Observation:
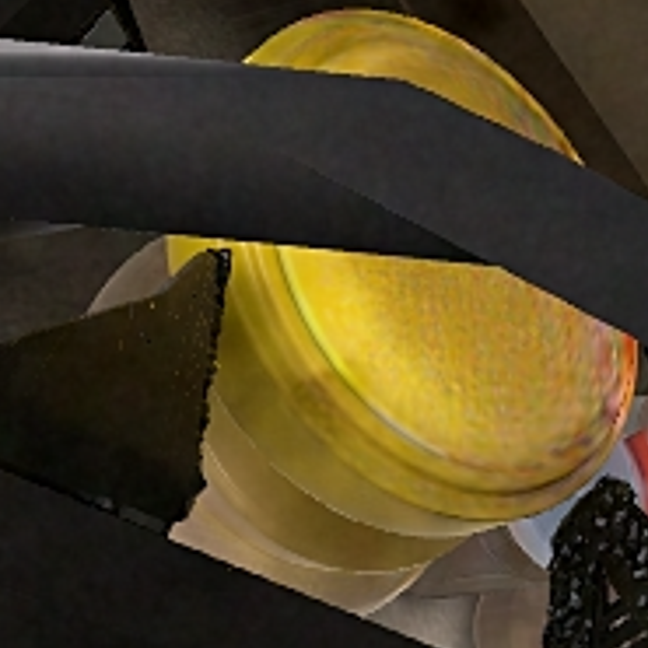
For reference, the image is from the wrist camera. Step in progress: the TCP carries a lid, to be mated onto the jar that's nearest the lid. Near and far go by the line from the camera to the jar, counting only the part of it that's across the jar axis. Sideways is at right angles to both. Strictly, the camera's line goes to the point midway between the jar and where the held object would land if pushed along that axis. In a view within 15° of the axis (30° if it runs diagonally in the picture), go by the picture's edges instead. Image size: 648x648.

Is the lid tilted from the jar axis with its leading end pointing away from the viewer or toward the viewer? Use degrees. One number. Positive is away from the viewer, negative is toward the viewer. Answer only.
-0.7
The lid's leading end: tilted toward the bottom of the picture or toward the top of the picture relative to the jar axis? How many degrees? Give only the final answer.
up, 3.4 degrees
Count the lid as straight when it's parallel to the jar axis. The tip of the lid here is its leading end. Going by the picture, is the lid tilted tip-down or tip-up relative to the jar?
tip-up
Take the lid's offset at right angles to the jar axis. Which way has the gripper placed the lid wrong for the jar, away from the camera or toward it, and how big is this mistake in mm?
Toward the camera, 4 mm.
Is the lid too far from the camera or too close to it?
Too close to the camera, by 4 mm.
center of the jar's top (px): (372, 355)
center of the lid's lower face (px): (415, 276)
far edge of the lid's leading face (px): (542, 198)
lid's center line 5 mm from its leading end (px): (428, 269)
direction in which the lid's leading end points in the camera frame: [-0.63, 0.32, 0.70]
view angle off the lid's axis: 44.1 degrees
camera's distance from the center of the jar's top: 21.6 cm
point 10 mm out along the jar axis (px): (392, 342)
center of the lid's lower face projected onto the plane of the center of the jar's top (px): (340, 328)
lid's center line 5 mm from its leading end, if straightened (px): (427, 268)
